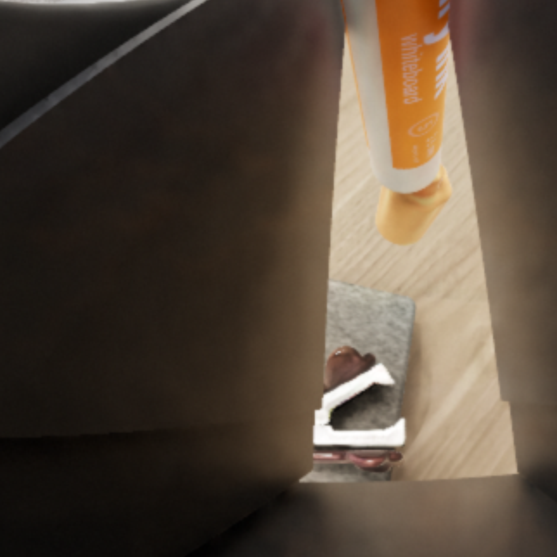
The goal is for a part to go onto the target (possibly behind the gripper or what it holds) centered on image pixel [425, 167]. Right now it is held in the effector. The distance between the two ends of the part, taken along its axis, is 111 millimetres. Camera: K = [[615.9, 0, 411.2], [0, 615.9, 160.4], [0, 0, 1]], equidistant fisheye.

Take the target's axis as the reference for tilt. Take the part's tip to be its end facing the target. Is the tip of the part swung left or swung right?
It's swung right.
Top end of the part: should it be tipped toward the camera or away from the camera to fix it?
away
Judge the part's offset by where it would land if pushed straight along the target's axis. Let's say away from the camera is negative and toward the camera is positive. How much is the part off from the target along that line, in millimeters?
+6.0 mm
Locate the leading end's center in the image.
(405, 160)
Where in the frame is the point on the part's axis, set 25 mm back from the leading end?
(403, 116)
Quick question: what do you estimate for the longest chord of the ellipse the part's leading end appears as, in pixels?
69
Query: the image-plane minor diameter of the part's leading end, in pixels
64
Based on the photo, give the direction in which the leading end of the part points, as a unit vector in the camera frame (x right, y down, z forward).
[0.01, 0.38, 0.92]
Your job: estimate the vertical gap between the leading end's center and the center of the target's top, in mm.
6.4
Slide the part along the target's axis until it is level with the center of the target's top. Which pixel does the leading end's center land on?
(399, 175)
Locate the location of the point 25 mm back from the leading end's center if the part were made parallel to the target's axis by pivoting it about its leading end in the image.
(431, 93)
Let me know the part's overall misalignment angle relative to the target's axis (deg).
21
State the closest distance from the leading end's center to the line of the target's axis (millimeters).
8.0
